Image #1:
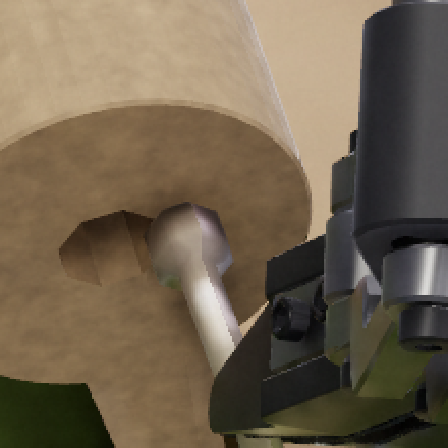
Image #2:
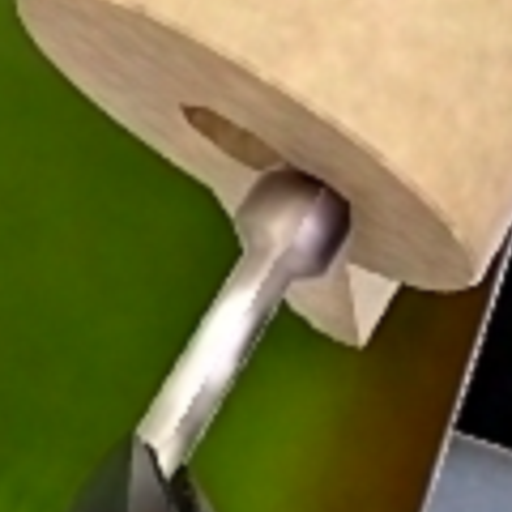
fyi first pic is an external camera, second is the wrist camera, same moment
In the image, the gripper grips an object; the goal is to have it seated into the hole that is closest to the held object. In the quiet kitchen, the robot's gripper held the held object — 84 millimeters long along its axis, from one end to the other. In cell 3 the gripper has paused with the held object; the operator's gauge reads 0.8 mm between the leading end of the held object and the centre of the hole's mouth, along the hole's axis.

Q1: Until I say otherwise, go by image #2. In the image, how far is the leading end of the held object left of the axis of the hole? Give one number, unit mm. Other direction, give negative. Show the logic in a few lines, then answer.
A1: Leading end at (314, 190), hole at (240, 144)
Gap along the axis ≈ 0.8 mm
Pushed straight in, it lands at (318, 183)
Its miss has a component of 86.8 px right
Scale that way ≈ 9.86 px/mm
Offset = 86.8 / 9.86 = 8.8 mm
So: -8.8

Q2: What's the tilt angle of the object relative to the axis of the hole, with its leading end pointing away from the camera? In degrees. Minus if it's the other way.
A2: 4

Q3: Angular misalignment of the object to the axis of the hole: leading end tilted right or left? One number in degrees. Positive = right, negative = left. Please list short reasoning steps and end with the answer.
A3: Leading end at (314, 190)
20 mm back along its center line: (211, 362)
If it were straight, that would be at (207, 362)
The difference has a component of 2.6 px right
At about 10.37 px/mm, that's 2.6 / 10.37 = 0.3 mm
Its rear end leans asin(0.3 / 20) = 1° that way, so its leading end points left
So: -1

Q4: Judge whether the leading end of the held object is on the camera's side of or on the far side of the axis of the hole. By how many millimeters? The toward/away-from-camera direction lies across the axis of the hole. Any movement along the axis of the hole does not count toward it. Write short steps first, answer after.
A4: Image #2: leading end at (314, 190), hole at (240, 144)
Image #1: leading end at (180, 226), hole at (112, 248)
Let g be the gap along the axis, d the offset away from image #2's camera, and s the offset to the right in image #2
s ≈ 8.8 mm
In image #2 it looks -0.1 mm out along the axis: 0.98 g + 0.22 d = -0.1
In image #1 it looks -0.2 mm out along the axis: 0.76 g + 0.62 d + 0.19 s = -0.2
Solving: g = 0.8 mm, d = -4.0 mm
So: 4.0 mm to the camera's side
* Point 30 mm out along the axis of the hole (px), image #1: (162, 417)
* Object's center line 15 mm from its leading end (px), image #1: (208, 303)
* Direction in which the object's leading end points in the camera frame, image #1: [-0.21, -0.64, 0.74]
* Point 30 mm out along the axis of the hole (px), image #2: (77, 399)
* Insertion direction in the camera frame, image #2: [0.51, -0.79, 0.33]
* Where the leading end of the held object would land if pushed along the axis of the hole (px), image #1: (178, 222)
